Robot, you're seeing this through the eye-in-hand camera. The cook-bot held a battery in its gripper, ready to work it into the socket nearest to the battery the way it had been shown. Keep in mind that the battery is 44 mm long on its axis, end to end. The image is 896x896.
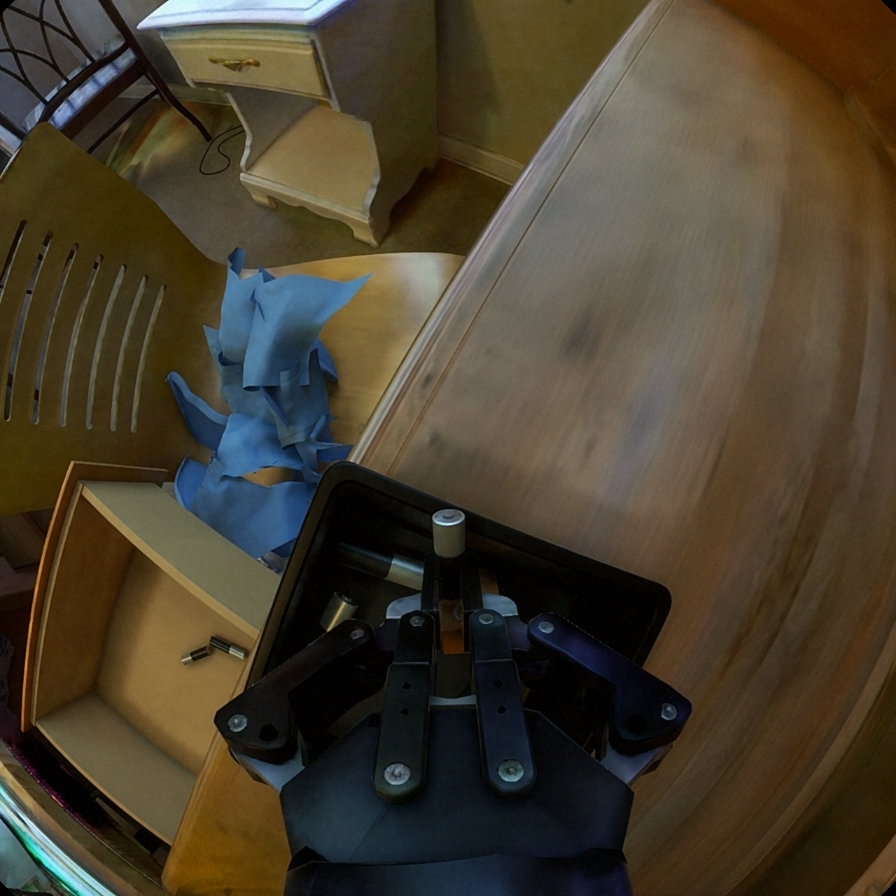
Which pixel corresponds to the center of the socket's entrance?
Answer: [471, 610]
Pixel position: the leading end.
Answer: [451, 593]
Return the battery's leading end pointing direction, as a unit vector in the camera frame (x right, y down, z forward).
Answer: [0.03, 0.87, 0.49]
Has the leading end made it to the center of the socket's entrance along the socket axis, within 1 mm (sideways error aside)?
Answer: No
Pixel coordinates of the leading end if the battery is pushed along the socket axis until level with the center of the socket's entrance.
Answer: [451, 607]
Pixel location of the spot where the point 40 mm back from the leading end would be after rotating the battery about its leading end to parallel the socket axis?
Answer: [448, 522]
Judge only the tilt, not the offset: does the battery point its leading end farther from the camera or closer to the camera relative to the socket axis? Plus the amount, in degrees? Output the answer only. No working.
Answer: Closer, 0.6 degrees
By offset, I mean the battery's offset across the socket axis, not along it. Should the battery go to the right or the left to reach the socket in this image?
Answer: The right
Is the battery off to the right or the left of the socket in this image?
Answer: The left
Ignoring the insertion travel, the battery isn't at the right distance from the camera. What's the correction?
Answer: Bring it closer to the camera.
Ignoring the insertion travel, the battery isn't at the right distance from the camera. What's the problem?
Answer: It's too far from the camera.
